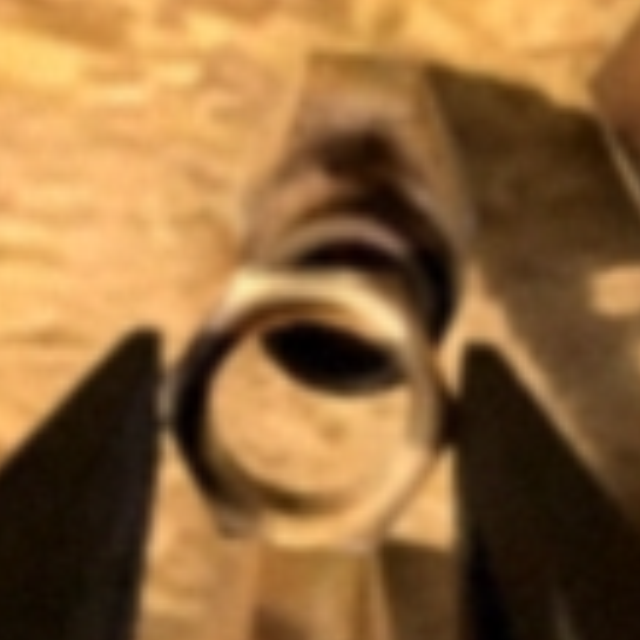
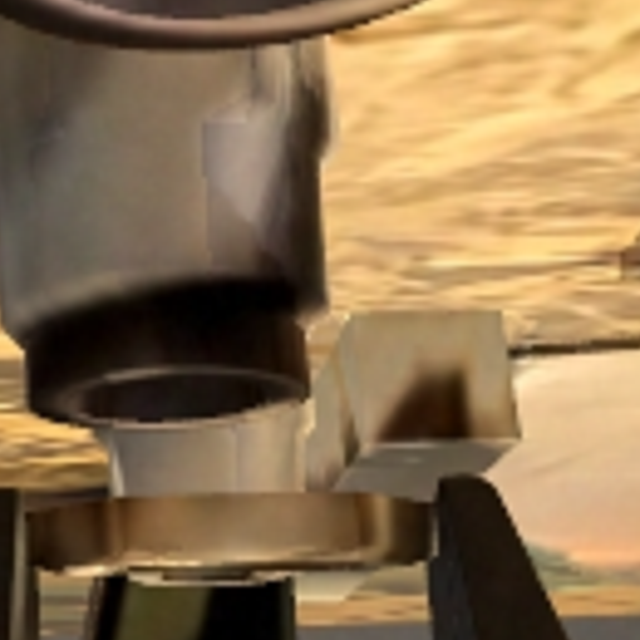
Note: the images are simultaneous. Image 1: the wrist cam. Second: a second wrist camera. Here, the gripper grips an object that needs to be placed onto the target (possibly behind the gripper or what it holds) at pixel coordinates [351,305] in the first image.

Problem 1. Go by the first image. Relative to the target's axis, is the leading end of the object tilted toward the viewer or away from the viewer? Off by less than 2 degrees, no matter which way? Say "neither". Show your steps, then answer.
If it were straight, the object would be seen about 34° from end-on
It's seen about 29° from end-on
Its rear end leans 34 - 29 = 5° toward the viewer, so its leading end points away from the viewer
Final answer: away

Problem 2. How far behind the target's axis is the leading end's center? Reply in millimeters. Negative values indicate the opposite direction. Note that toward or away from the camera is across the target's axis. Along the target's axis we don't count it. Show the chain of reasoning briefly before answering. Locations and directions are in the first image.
The first image: leading end at (310, 397), target at (351, 305)
The second image: leading end at (226, 508), target at (168, 401)
Let g be the gap along the axis, d the offset away from the first image's camera, and s the offset to the right in the first image
s ≈ -3.5 mm
In the first image it looks 8.4 mm out along the axis: 0.5 g + 0.86 d + 0.03 s = 8.4
In the second image it looks 7.5 mm out along the axis: 0.97 g - 0.22 d = 7.5
Solving: g = 8.8 mm, d = 4.8 mm
Final answer: +4.8
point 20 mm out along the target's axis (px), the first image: (348, 430)
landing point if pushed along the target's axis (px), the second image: (216, 383)
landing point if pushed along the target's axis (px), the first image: (314, 345)

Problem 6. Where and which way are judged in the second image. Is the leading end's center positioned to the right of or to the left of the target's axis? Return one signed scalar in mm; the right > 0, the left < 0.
+3.6

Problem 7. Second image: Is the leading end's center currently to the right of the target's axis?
yes

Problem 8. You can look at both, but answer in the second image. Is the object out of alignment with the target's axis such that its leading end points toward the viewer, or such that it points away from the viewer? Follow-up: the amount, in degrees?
toward, 5 degrees

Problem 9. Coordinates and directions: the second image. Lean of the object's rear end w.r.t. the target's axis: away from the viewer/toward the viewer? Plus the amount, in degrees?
away, 5 degrees
